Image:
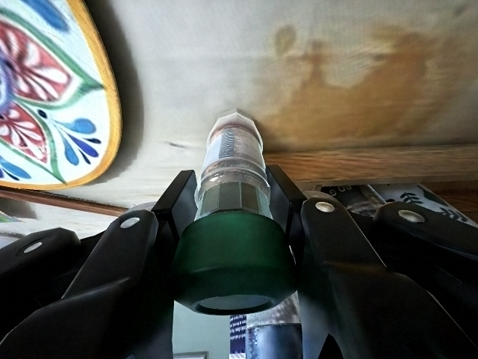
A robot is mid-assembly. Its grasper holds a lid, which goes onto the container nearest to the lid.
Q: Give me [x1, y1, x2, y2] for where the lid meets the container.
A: [140, 139, 360, 359]
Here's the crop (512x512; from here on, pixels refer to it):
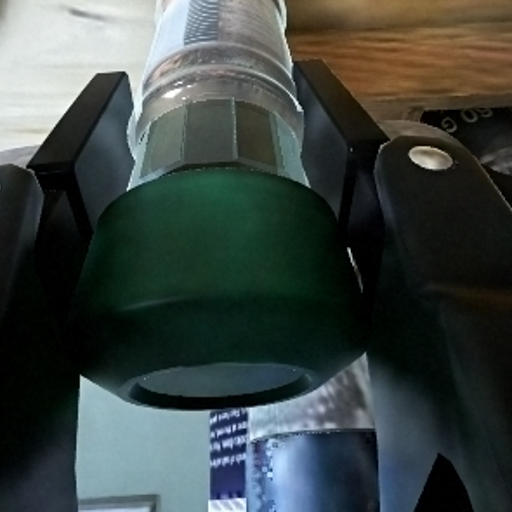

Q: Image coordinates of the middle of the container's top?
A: [218, 214]

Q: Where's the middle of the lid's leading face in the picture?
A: [218, 241]

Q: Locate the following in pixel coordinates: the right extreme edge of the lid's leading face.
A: [334, 237]

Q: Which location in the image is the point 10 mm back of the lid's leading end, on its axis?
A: [219, 307]

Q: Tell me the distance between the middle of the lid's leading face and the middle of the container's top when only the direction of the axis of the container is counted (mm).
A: 7

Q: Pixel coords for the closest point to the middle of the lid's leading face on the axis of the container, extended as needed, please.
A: [218, 252]

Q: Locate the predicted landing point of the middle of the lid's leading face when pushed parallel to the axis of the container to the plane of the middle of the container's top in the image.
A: [218, 203]

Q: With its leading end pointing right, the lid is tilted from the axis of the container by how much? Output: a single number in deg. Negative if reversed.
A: -1

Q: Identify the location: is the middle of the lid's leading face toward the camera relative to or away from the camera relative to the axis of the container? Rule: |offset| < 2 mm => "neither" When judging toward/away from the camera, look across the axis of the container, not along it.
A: toward

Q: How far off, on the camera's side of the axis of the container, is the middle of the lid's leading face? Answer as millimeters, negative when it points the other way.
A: +4
